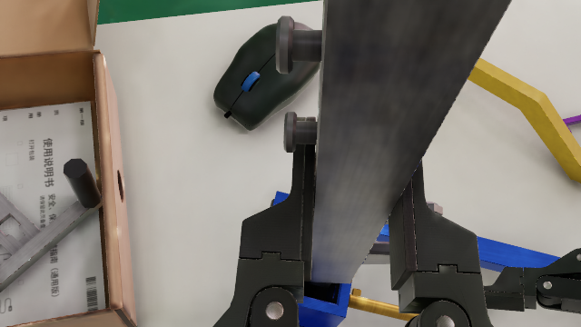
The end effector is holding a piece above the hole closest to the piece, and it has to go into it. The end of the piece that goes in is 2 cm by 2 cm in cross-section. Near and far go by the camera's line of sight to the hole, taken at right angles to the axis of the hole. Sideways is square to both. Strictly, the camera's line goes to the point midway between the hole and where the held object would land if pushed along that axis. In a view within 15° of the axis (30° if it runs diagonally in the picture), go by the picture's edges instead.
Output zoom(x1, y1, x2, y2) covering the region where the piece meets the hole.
zoom(240, 157, 410, 327)
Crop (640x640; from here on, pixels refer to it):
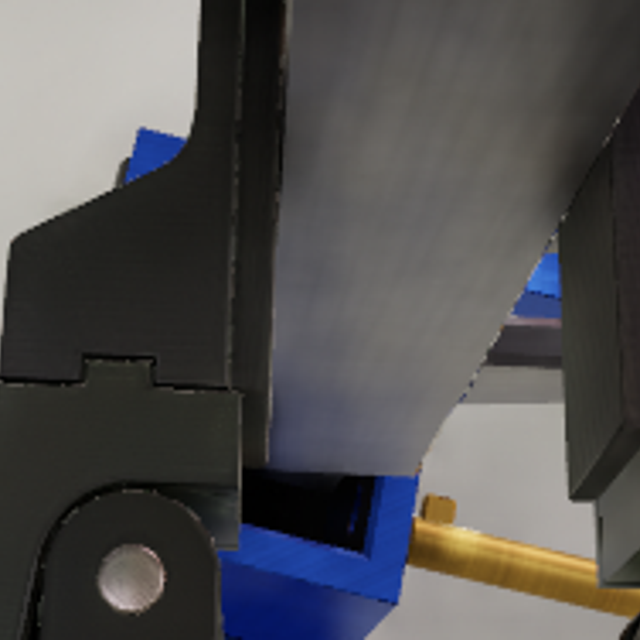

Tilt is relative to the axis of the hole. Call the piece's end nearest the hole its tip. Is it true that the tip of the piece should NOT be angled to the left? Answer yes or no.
no

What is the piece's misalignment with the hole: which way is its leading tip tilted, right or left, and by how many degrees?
Right, 3 degrees

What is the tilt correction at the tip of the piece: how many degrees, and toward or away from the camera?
11° toward the camera

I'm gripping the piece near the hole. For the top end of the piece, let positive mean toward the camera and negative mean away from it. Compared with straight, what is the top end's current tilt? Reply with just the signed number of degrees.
11

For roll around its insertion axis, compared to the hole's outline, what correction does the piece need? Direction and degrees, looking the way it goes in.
Clockwise 10°

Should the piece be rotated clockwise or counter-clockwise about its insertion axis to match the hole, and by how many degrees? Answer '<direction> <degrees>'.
clockwise 10

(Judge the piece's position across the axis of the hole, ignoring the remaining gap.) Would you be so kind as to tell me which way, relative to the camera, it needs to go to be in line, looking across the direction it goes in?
Toward the camera

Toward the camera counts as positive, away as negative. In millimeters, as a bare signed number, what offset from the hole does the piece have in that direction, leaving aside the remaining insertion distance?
-2.6
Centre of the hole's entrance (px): (304, 460)
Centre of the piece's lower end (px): (341, 394)
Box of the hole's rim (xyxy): [213, 368, 393, 556]
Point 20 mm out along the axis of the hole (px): (331, 417)
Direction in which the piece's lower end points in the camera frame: [0.02, 0.35, 0.94]
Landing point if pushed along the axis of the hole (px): (311, 444)
